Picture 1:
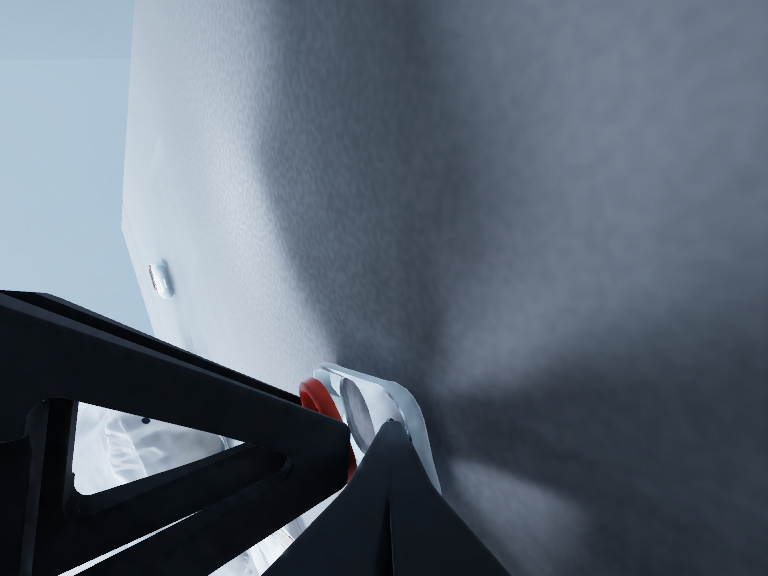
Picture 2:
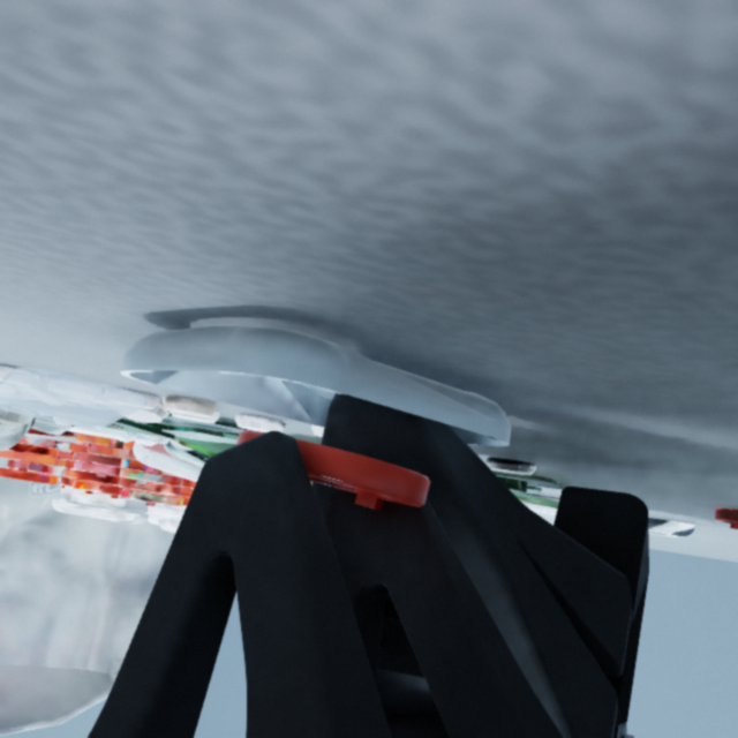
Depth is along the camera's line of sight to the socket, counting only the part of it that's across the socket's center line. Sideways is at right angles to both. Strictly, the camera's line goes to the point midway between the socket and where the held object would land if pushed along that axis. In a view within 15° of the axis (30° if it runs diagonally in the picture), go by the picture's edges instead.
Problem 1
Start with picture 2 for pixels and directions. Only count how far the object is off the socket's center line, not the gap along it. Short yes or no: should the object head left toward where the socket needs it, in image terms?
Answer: Yes
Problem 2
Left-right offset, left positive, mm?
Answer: -2.0 mm
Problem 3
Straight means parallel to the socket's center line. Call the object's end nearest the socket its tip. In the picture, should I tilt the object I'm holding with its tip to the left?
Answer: Yes
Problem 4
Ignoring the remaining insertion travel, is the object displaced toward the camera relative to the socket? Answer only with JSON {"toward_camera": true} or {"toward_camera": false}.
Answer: {"toward_camera": true}
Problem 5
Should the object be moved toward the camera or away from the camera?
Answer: away from the camera
